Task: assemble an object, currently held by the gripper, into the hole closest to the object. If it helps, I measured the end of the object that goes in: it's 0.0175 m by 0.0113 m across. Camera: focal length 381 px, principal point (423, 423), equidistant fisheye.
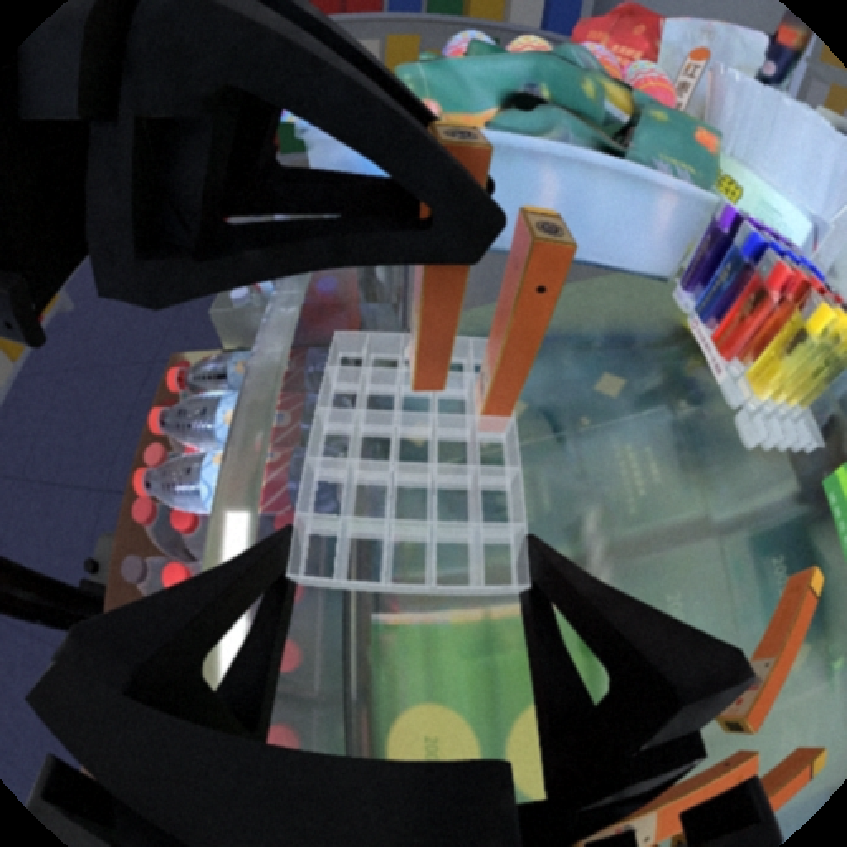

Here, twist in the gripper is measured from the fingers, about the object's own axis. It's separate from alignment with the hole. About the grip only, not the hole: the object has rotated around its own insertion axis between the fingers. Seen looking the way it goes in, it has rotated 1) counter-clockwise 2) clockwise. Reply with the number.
1
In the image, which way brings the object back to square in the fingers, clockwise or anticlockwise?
clockwise
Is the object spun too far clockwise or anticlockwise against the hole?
anticlockwise
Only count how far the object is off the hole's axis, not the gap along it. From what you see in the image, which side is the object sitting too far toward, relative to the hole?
The right
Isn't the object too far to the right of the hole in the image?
Yes
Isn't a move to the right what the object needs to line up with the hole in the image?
No
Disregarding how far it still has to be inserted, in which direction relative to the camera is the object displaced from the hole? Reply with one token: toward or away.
away
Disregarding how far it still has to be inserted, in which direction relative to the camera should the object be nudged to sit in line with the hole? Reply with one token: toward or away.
toward
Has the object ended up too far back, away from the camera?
Yes
